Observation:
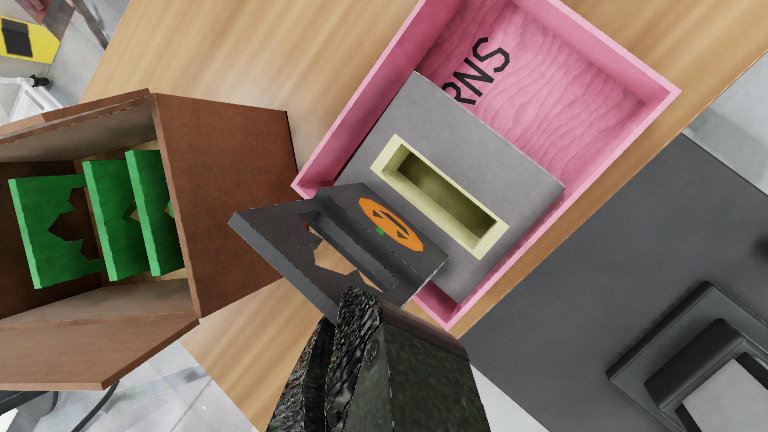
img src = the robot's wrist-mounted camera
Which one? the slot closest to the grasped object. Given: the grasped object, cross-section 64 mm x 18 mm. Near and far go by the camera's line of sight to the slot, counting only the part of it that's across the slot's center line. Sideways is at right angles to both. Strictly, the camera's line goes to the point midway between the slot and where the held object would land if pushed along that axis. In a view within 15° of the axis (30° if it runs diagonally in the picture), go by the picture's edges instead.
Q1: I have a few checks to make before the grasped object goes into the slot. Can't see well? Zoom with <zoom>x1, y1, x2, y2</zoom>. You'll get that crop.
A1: <zoom>230, 40, 540, 350</zoom>
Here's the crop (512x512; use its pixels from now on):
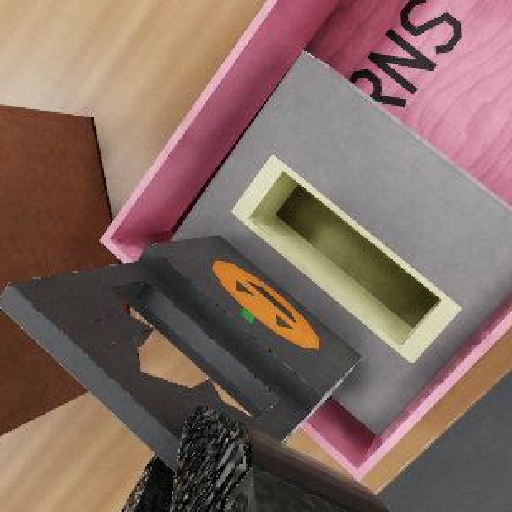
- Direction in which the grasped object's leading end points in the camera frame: [0.34, -0.12, 0.93]
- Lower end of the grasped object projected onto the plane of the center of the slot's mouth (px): [275, 313]
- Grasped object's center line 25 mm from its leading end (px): [248, 326]
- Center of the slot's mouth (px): [341, 258]
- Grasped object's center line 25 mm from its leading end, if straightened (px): [249, 328]
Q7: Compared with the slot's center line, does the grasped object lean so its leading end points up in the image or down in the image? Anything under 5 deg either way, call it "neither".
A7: neither
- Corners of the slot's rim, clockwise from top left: [283, 170], [442, 300], [400, 347], [247, 219]
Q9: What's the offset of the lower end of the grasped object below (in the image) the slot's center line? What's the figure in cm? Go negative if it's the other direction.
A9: 0.60
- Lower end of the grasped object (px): [273, 314]
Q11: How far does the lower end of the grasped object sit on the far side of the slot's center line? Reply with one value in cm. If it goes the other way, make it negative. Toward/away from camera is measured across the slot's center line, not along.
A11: 2.95
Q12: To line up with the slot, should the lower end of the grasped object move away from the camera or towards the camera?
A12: Towards
